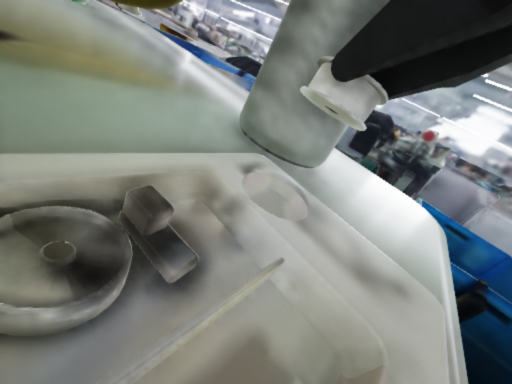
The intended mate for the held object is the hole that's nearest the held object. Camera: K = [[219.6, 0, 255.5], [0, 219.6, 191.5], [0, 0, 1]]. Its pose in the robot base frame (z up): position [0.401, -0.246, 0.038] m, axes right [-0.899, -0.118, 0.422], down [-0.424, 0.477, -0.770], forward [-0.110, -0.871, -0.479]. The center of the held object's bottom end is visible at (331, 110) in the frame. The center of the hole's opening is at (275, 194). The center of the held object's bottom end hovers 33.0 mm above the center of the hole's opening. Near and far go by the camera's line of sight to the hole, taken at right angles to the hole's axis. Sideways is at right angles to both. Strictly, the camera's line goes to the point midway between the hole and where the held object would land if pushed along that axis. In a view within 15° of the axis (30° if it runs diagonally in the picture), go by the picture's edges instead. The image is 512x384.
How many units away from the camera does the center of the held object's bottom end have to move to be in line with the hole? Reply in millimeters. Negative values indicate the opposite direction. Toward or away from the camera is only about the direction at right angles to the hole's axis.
-9.8

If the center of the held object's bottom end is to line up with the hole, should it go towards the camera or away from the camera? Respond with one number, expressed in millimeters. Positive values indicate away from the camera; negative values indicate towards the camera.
-9.8

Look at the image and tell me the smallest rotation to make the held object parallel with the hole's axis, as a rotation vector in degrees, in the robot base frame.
[-8, 6, 0]

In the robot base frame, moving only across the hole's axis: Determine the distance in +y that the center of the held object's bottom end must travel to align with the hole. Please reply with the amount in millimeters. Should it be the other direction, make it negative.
+9.2

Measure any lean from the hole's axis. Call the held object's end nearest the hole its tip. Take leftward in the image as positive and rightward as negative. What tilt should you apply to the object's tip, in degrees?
-3.4°

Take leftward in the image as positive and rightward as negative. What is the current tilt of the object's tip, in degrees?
3.4°

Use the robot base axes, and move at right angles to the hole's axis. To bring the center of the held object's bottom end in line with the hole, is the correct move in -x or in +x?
+x

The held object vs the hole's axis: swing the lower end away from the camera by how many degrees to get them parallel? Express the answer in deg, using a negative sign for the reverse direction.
+9.5

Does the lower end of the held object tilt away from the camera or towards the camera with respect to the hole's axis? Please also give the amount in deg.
Towards, 9.5°

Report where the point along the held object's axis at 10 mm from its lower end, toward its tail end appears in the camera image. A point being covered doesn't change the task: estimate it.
(350, 82)

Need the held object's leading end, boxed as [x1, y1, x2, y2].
[299, 89, 364, 131]

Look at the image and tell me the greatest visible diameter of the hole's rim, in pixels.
75 px

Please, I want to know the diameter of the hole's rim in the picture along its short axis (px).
34 px

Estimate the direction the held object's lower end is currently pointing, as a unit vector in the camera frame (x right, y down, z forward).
[-0.52, 0.79, 0.33]

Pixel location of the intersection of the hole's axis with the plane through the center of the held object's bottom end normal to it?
(326, 110)

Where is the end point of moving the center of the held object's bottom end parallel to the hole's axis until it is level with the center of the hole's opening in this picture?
(284, 186)
